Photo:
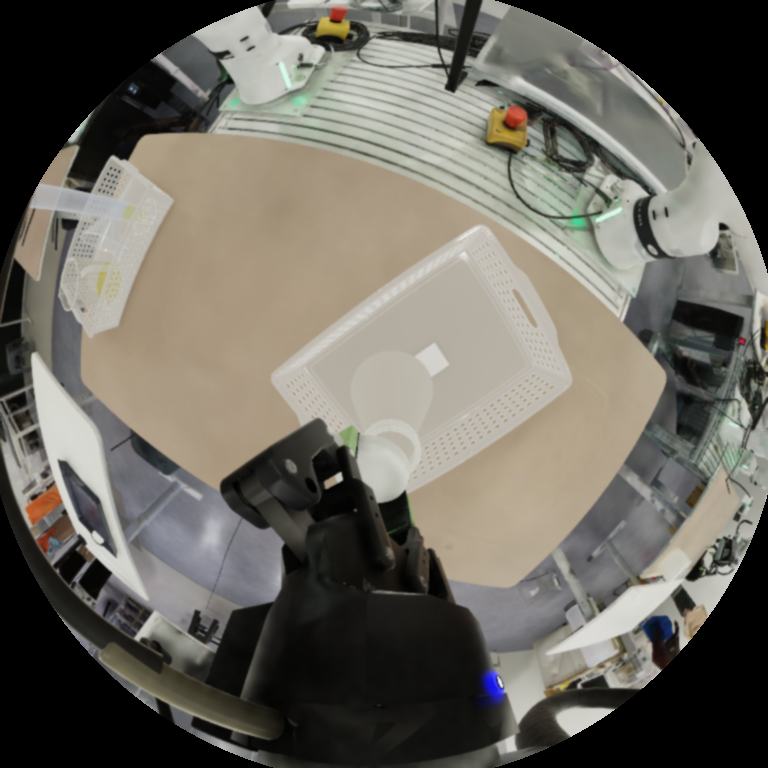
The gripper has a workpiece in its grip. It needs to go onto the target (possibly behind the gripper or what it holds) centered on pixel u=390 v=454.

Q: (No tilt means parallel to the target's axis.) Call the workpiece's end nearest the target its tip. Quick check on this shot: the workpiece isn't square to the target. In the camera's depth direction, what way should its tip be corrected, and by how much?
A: Away from the camera, 8°
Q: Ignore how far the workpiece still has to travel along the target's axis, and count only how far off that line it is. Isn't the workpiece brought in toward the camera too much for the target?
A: No
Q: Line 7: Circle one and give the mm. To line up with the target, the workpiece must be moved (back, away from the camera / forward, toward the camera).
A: Forward, toward the camera, 5.2 mm
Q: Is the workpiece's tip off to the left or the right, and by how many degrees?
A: The right, 9°
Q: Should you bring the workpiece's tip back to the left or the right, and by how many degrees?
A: The left, 9°
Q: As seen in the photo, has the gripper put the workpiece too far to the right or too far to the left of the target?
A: It has put it too far to the left.
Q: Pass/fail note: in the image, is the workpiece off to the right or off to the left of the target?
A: Off to the left
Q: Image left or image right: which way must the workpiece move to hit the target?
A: Image right
